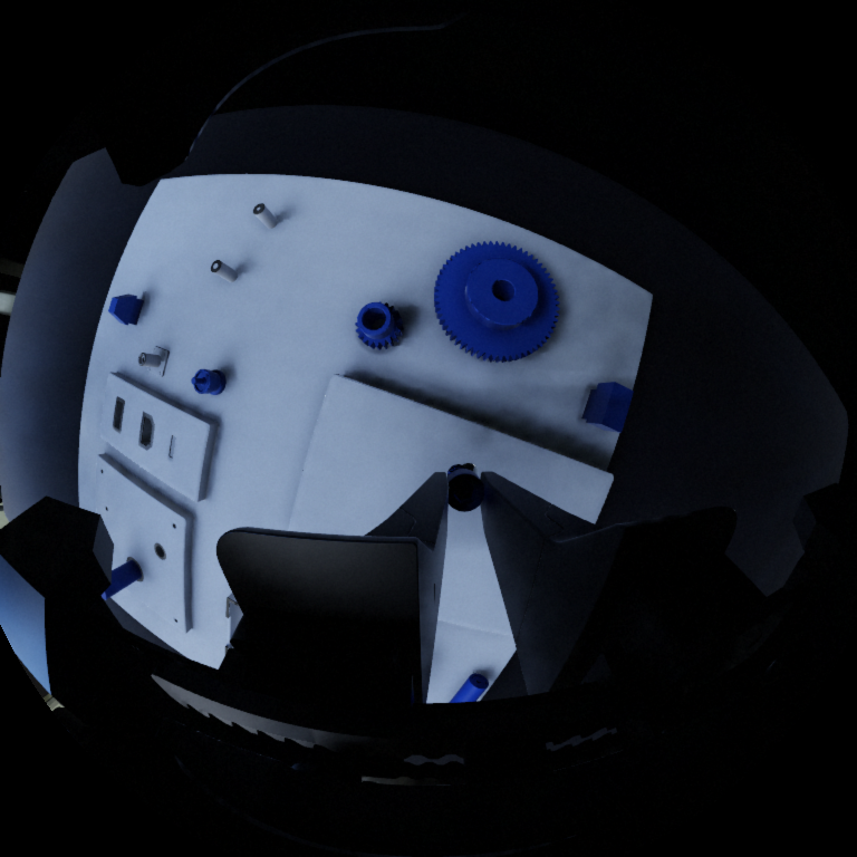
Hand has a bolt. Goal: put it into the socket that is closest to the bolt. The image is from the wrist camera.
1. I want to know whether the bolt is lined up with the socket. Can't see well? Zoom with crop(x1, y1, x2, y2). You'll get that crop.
crop(380, 410, 500, 530)
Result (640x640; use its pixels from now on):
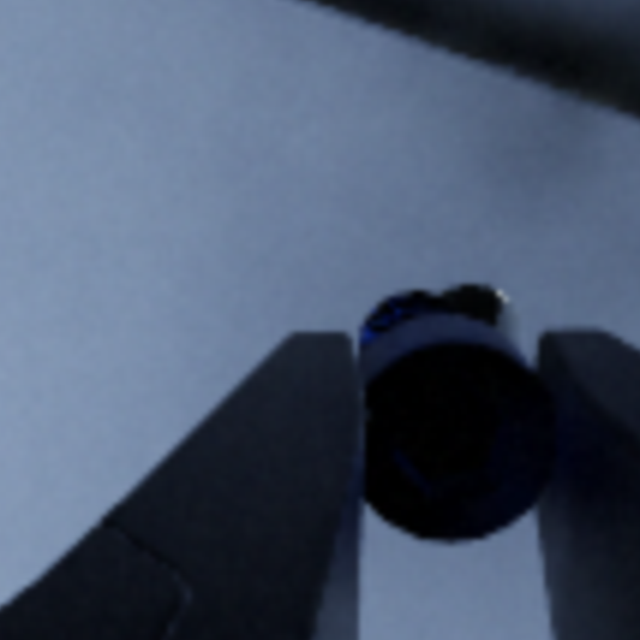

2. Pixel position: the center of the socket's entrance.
(470, 336)

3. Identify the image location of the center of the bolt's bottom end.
(412, 342)

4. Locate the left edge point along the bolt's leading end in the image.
(357, 342)

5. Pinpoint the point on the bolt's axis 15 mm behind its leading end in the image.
(432, 390)

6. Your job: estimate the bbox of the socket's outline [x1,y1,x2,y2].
[418, 286, 521, 386]

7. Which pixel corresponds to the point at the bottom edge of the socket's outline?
(468, 387)

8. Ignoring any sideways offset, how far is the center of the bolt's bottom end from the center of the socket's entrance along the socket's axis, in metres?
Can't tell exactly from nearly end-on: probably 0.008 to 0.024 m. A look from the side would help.

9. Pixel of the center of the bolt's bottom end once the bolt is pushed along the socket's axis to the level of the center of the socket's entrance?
(396, 298)

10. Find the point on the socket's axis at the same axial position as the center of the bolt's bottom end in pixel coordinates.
(495, 385)

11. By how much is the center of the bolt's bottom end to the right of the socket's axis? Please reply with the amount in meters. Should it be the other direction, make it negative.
-0.006

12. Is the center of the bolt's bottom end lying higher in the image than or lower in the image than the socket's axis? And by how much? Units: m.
0.003 m higher

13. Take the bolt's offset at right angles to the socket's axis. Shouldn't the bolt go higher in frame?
No

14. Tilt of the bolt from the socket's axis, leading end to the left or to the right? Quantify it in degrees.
1° left
